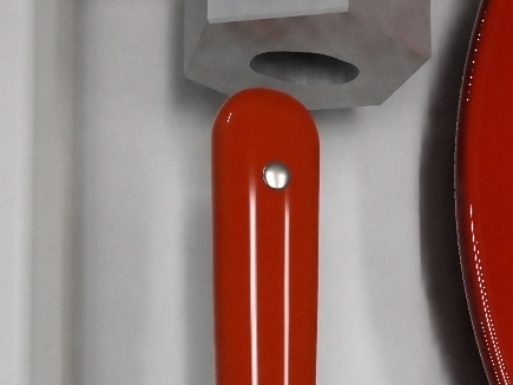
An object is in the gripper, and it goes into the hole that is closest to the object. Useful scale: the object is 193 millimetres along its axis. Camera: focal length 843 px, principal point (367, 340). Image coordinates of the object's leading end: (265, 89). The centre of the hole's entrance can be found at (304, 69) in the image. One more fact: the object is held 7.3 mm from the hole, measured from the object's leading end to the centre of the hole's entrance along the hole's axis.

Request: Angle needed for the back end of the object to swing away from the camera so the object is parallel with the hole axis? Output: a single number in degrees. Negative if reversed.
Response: 0.6

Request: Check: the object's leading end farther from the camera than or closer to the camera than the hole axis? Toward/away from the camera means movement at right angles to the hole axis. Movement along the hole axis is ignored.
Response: Closer

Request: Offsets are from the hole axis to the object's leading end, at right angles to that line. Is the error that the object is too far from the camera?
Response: No
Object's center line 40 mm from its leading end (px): (265, 320)
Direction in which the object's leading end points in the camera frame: [-0.01, -0.99, 0.12]
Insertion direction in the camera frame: [-0.01, -0.99, 0.11]
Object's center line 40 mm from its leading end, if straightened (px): (265, 321)
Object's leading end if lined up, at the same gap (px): (305, 107)
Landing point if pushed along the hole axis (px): (266, 49)
